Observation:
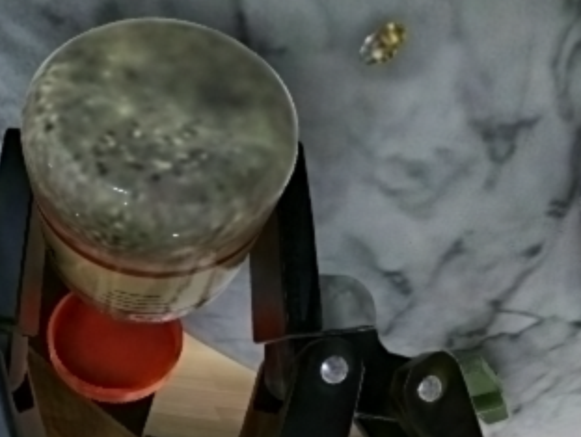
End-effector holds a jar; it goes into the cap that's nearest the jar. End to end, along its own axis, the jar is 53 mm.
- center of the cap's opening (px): (115, 332)
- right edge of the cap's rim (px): (179, 337)
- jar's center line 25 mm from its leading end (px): (151, 191)
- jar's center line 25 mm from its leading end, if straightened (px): (151, 171)
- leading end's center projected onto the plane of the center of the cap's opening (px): (131, 339)
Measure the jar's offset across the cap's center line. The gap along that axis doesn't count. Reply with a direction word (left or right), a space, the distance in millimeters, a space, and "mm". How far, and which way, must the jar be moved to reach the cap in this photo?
left 5.3 mm
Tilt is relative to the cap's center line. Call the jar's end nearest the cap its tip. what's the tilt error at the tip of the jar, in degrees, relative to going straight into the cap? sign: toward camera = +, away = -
-12°
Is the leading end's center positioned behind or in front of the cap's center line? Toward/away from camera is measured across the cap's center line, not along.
in front
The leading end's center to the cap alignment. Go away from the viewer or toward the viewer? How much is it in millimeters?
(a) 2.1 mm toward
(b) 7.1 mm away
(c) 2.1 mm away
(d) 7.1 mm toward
c
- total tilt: 12°
